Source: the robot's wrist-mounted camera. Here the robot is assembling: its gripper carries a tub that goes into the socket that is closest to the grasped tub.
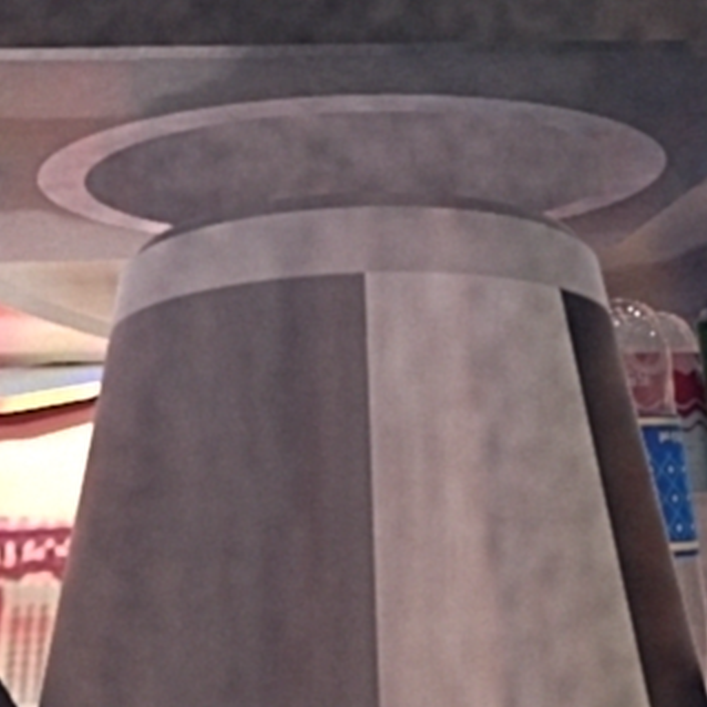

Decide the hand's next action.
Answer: Tilt the tub's rear end 6 degrees away from the camera, pivoting on its leading end. Move the tub 0.7 mm towards the camera. Then push it straight in.
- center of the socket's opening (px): (353, 186)
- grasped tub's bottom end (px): (359, 265)
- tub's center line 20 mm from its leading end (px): (365, 468)
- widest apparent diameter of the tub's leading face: 462 px
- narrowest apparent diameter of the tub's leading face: 129 px
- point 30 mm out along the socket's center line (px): (361, 488)
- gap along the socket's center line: 8.4 mm
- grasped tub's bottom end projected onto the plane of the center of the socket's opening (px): (357, 188)
